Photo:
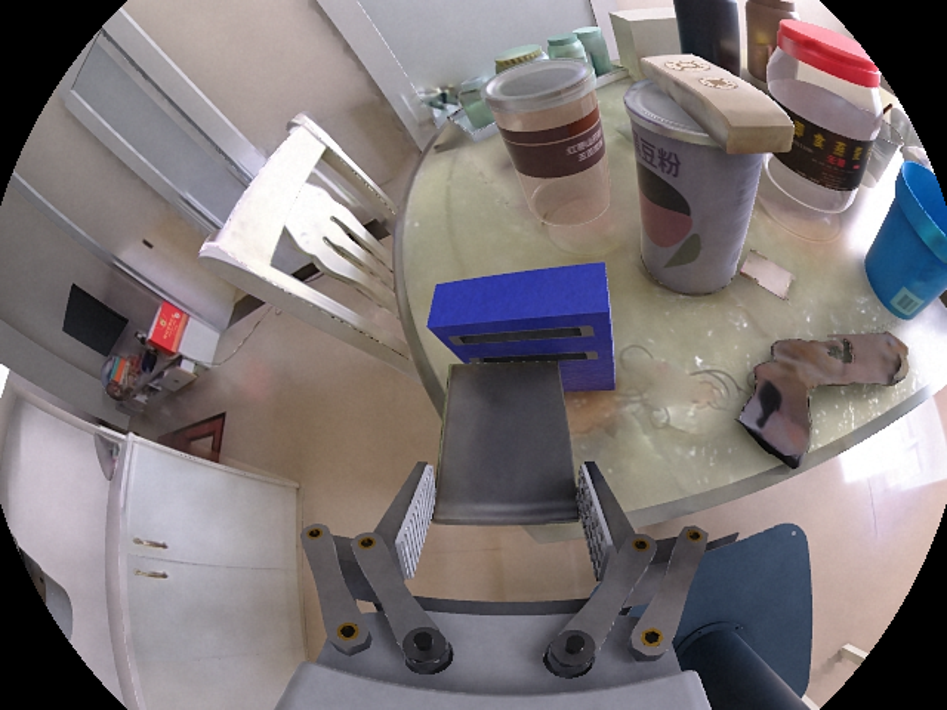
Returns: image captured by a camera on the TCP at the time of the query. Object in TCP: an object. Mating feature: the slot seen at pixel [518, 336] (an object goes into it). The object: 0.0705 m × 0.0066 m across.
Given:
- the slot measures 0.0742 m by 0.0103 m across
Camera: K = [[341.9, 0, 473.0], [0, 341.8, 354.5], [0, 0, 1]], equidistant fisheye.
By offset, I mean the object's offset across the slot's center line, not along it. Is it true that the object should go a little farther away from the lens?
No
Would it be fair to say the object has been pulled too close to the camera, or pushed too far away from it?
pushed
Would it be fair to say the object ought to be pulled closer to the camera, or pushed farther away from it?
pulled
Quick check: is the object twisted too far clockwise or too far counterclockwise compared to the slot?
clockwise
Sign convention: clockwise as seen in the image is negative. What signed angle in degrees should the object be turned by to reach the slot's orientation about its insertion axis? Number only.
16
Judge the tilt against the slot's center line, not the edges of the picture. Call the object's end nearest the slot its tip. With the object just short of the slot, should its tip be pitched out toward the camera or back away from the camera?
Out toward the camera
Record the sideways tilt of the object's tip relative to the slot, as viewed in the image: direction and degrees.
Left, 6°
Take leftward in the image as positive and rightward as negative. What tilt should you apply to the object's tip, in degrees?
-6°
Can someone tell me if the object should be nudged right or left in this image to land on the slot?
It should be nudged right.
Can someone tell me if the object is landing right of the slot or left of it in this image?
It's landing left of it.
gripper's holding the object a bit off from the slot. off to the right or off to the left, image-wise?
to the left
